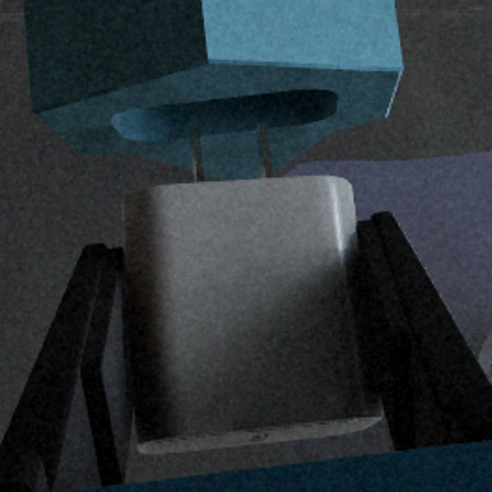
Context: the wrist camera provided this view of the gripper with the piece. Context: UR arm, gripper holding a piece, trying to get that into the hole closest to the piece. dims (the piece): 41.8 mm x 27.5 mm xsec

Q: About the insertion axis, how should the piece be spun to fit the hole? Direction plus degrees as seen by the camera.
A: CCW 9.7°
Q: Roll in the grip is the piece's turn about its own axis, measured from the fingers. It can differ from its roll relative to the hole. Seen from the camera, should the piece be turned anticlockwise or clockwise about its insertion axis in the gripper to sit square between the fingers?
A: Anticlockwise
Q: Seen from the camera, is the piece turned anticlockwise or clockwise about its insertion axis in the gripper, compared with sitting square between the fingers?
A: Clockwise
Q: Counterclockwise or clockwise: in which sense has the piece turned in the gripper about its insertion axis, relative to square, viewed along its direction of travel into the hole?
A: Clockwise
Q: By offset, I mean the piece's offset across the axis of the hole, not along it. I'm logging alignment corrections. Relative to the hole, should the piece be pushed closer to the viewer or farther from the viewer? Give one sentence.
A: It should be pushed farther from the viewer.
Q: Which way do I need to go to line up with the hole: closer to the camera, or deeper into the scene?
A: Deeper into the scene.
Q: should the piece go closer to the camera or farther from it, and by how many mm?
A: farther from the camera, 5.7 mm
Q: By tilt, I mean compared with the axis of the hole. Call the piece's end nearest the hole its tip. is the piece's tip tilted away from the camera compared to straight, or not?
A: yes
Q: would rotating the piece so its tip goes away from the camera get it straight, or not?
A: no
